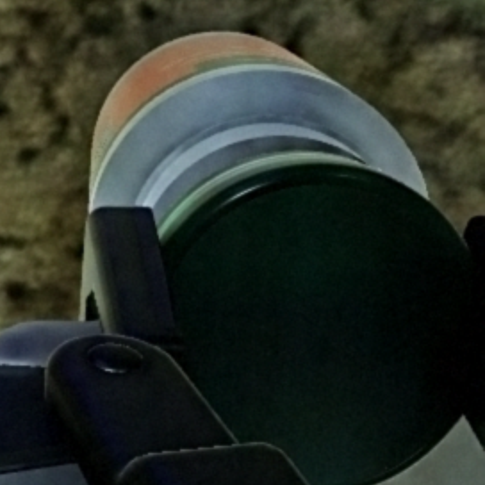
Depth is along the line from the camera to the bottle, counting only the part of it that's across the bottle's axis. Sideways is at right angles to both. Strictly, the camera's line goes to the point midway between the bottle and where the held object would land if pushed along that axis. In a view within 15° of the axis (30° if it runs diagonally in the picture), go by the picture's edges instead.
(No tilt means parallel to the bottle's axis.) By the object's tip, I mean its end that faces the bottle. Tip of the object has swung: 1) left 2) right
1
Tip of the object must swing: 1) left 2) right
2
